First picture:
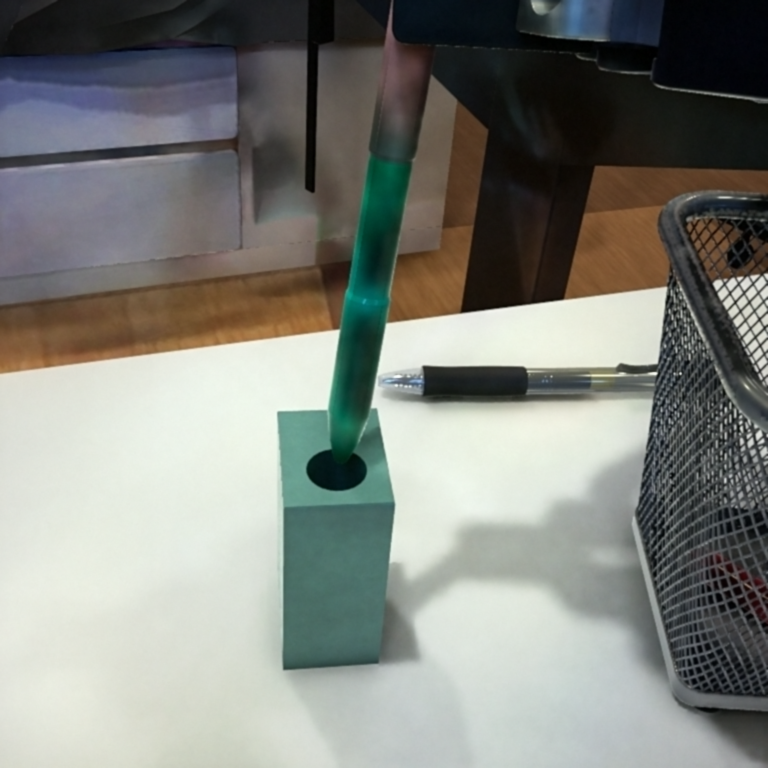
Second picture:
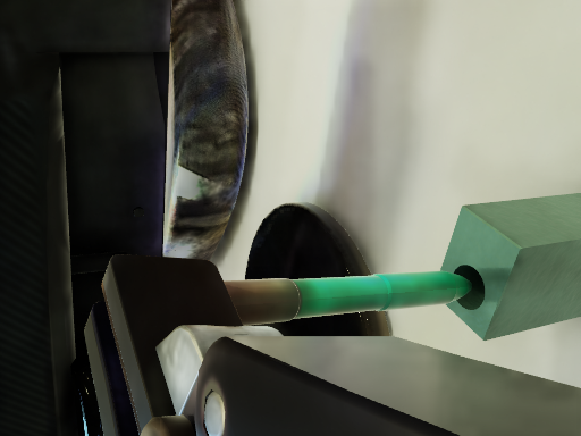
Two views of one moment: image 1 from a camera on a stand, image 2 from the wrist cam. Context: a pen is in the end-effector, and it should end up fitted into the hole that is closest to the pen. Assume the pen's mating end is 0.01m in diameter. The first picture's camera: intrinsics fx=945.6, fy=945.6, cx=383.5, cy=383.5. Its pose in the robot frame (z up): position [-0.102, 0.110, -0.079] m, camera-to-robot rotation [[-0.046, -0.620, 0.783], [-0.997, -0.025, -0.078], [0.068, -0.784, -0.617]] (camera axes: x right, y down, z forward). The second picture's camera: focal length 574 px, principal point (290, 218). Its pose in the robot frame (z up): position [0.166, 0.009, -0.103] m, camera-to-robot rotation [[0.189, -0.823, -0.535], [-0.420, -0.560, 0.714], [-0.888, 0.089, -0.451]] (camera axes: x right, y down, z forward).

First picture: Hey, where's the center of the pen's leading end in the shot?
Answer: (340, 461)
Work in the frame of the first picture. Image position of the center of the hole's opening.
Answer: (336, 469)
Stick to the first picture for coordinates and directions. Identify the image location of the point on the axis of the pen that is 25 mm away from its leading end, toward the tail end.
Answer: (356, 366)
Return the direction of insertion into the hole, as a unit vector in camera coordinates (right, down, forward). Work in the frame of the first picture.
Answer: [-0.07, 0.78, 0.62]
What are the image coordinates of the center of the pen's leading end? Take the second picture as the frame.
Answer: (468, 285)
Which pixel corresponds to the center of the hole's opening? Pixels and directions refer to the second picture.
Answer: (467, 287)
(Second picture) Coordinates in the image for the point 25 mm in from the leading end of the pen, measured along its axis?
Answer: (417, 289)
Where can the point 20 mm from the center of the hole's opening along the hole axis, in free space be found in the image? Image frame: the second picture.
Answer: (418, 296)
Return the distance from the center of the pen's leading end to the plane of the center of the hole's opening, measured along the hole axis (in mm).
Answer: 1.2
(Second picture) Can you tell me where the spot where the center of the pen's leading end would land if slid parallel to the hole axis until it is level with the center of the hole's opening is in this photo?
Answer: (471, 285)
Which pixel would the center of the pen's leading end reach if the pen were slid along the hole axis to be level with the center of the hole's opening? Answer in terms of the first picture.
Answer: (340, 464)
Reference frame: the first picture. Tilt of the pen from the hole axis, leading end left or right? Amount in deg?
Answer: 5.6 degrees left
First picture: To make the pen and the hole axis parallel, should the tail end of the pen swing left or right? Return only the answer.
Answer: left
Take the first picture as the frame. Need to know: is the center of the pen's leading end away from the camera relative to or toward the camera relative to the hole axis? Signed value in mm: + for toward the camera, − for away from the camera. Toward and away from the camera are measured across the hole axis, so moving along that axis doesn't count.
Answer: -1.7
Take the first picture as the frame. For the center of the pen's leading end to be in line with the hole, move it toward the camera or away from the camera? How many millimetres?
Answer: 1.7 mm toward
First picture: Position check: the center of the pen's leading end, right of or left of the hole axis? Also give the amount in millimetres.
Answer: 0.8 mm right
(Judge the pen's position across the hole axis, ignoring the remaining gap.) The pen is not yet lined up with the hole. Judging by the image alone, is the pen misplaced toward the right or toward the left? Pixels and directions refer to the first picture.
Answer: Toward the right
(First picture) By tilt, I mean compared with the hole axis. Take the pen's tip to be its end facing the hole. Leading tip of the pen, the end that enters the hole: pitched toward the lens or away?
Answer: Toward the lens
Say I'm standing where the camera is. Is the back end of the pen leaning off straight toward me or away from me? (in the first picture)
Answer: Away
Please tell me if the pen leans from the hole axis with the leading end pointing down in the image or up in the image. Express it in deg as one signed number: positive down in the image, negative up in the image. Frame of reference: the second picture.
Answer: 3.6
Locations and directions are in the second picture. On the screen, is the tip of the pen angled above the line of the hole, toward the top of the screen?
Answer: No
